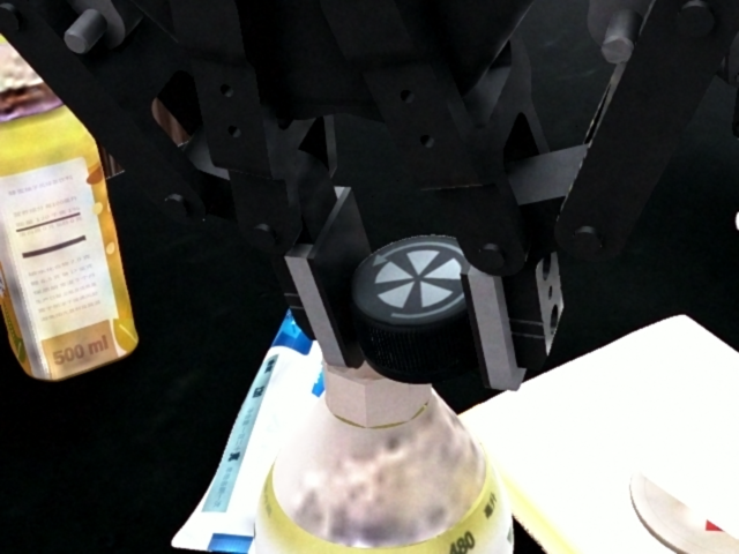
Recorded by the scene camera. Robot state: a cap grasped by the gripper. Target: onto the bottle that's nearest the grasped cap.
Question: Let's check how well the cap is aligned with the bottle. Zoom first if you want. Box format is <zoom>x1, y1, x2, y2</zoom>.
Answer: <zoom>310, 210, 640, 540</zoom>
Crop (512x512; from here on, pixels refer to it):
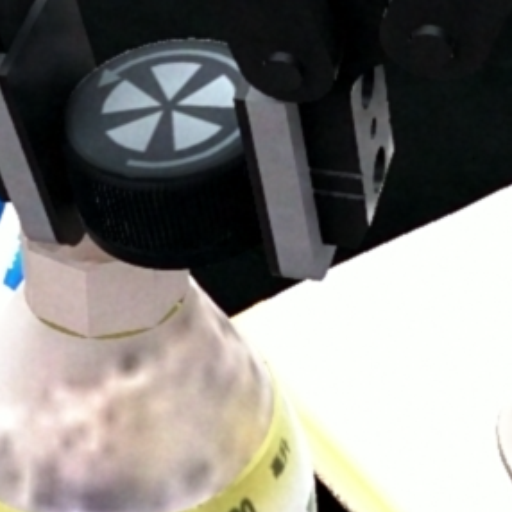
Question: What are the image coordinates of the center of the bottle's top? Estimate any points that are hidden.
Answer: (102, 217)
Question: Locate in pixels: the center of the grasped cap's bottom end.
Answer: (187, 190)
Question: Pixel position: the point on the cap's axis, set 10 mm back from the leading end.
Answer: (175, 139)
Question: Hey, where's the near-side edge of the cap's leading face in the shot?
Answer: (194, 269)
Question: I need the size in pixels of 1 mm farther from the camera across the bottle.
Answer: 4.0
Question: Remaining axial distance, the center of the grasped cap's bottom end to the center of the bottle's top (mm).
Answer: 9.1 mm
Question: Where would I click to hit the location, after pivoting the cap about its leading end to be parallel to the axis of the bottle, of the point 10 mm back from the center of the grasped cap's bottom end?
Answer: (186, 132)
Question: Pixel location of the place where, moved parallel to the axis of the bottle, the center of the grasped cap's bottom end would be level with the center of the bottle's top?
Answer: (187, 240)
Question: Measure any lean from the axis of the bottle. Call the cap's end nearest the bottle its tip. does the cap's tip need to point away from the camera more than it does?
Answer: no
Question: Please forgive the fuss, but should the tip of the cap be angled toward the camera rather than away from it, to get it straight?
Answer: Yes
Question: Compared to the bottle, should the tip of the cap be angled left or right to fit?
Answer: Left.
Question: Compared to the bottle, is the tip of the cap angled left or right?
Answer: Right.
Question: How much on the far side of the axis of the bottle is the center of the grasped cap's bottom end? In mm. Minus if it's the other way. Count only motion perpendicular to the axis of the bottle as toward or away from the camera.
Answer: -6.2
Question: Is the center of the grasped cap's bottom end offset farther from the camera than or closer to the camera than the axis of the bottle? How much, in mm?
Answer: 6.2 mm closer
